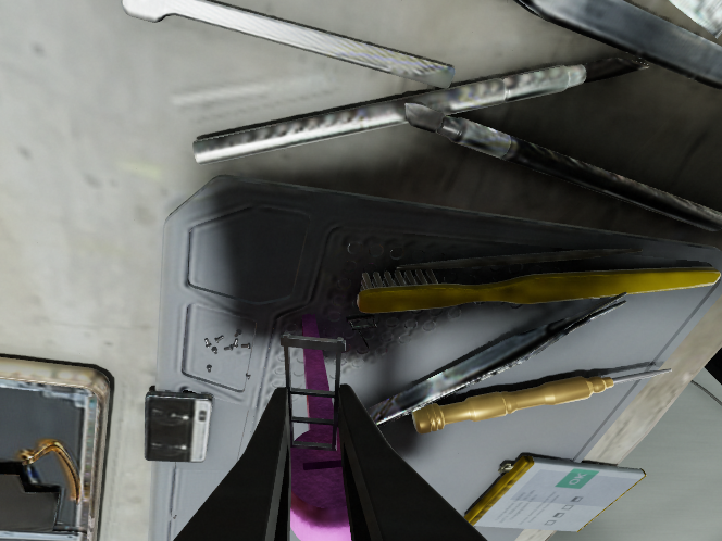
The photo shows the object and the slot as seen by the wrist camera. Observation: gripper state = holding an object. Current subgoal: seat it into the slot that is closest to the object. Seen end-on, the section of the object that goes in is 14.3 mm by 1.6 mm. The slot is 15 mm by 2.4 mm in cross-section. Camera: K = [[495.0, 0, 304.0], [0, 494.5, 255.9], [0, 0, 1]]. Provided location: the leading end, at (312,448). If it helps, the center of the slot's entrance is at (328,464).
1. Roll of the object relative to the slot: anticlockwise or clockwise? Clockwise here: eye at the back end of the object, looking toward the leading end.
clockwise
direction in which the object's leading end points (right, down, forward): [0.01, 0.87, 0.50]
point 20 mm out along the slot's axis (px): (329,421)
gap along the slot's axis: 3 mm
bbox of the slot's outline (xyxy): [302, 458, 354, 470]
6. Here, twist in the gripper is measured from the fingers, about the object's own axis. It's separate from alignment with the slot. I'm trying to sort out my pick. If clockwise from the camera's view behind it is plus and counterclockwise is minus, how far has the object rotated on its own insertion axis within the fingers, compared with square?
11°
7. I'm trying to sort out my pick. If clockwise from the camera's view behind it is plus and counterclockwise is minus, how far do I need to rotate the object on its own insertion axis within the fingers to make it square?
-11°
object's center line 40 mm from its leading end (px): (311,343)
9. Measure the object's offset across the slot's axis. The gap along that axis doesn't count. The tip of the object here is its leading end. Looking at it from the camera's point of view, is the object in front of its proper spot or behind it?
behind
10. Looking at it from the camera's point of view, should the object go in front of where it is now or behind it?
front
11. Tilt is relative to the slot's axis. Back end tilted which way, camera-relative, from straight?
Away from the camera.
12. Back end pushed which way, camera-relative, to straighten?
Toward the camera.
